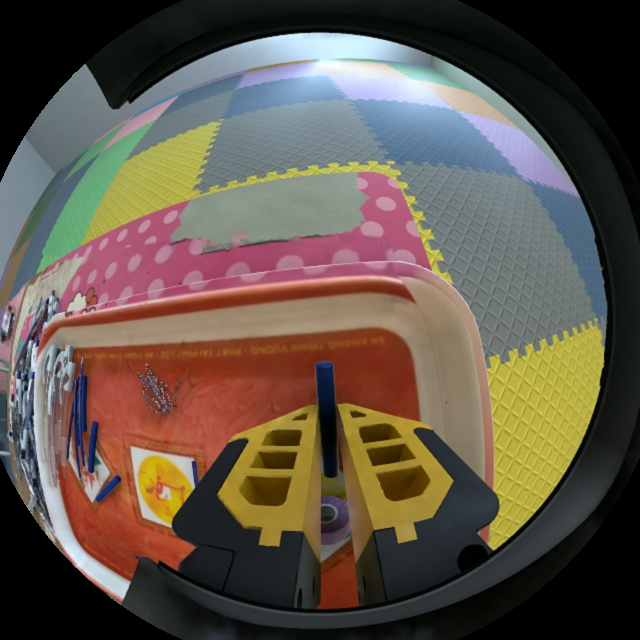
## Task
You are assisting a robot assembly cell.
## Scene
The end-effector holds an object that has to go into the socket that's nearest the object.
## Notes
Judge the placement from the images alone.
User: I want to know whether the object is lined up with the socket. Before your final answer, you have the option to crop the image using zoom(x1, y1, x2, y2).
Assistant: zoom(280, 420, 400, 540)
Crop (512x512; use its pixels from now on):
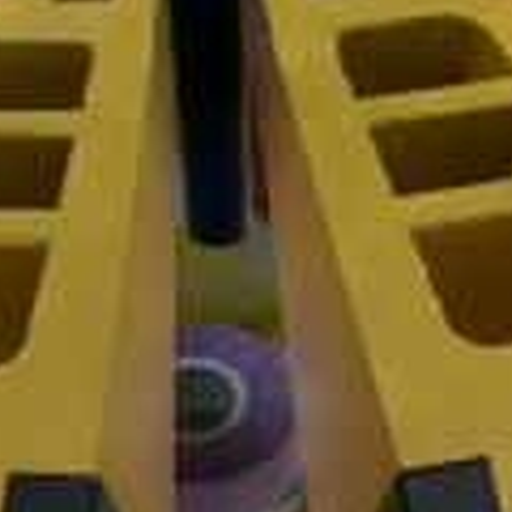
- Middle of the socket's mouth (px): (192, 399)
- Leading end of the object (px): (218, 228)
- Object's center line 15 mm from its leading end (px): (211, 128)
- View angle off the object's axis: 44°
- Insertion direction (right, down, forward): [0.09, 0.97, 0.21]
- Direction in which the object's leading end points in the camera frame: [0.06, 0.98, 0.17]
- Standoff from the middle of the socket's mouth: 21 mm
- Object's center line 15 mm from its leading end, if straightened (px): (208, 133)
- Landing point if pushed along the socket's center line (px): (229, 333)
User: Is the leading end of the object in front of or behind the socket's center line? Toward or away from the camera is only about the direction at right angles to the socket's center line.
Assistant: Behind
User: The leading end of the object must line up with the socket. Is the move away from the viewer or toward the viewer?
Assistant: Toward
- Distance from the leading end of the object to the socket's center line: 11 mm
